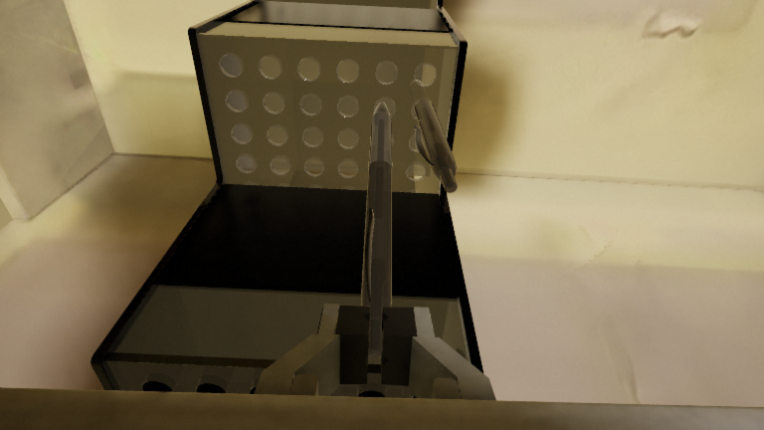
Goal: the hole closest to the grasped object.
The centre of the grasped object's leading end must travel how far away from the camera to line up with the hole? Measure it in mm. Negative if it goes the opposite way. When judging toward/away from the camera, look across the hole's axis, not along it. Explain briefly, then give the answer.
Leading end at [382, 103], hole at [384, 109]
Gap along the axis ≈ 2.6 mm
Pushed straight in, it lands at [382, 101]
Its miss has a component of 7.0 px closer to the camera
Scale that way ≈ 1.77 px/mm
Offset = 7.0 / 1.77 = 4.0 mm
Answer: 4.0

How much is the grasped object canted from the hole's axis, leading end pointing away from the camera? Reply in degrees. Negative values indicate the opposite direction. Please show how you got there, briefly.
If it were straight, the grasped object would be seen about 20° from end-on
It's seen about 31° from end-on
Its tail end leans 31 - 20 = 11° farther from the camera, so its leading end points closer to the camera
Answer: -11

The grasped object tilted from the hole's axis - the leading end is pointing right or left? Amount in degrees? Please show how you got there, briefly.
Leading end at [382, 103]
50 mm back along its center line: [380, 162]
If it were straight, that would be at [379, 143]
The difference has a component of 2.6 px right
At about 2.22 px/mm, that's 2.6 / 2.22 = 1.2 mm
Its tail end leans asin(1.2 / 50) = 1° that way, so its leading end points left
Answer: 1 degree left
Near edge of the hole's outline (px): [385, 99]
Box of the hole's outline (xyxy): [375, 99, 394, 118]
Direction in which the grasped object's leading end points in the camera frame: [0.02, -0.72, 0.69]
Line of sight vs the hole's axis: 20 degrees
